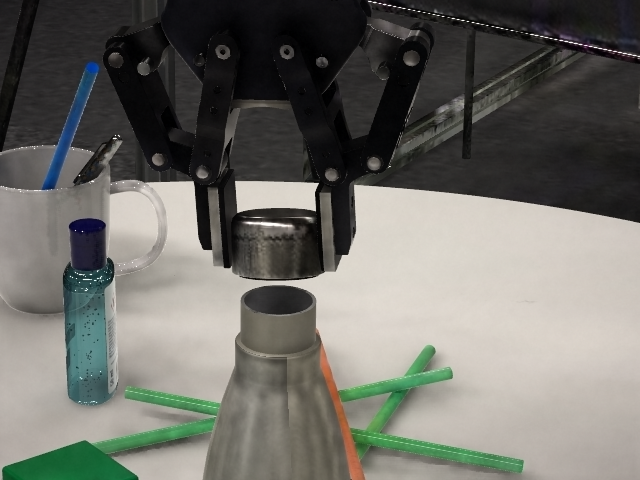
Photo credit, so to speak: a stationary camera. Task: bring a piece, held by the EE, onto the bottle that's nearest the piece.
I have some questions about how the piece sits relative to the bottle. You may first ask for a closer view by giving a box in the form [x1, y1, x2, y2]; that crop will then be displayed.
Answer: [180, 160, 350, 330]
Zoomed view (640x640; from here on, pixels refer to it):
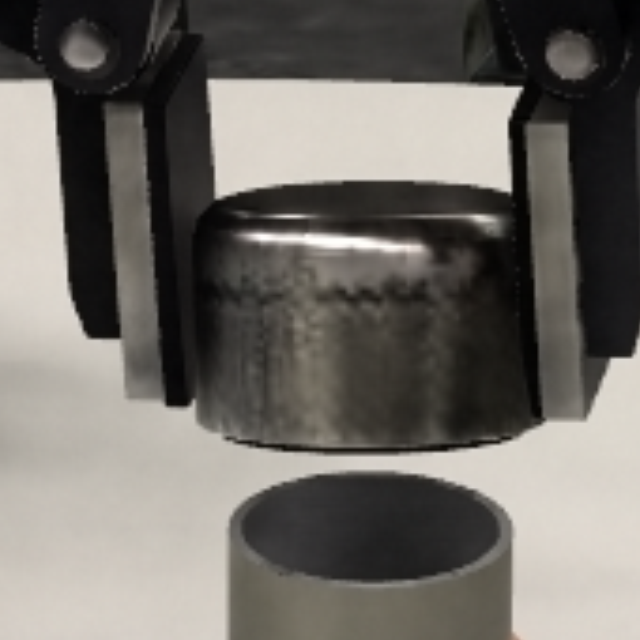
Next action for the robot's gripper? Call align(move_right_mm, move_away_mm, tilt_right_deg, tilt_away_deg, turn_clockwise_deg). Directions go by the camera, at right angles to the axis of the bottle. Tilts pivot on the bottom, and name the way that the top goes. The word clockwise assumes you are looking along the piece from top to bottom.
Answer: align(-0.1, 0.0, 1, -15, 0)
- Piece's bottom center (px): (371, 431)
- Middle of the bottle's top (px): (370, 527)
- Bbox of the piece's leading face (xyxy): [197, 406, 546, 458]
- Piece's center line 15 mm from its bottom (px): (370, 298)
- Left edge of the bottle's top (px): (226, 527)
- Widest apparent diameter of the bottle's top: 283 px
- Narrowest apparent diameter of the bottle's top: 115 px
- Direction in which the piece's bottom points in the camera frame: [0.01, 0.99, 0.13]
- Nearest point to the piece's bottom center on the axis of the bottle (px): (371, 431)
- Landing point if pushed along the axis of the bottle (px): (371, 527)
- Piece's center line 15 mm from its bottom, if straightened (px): (372, 307)
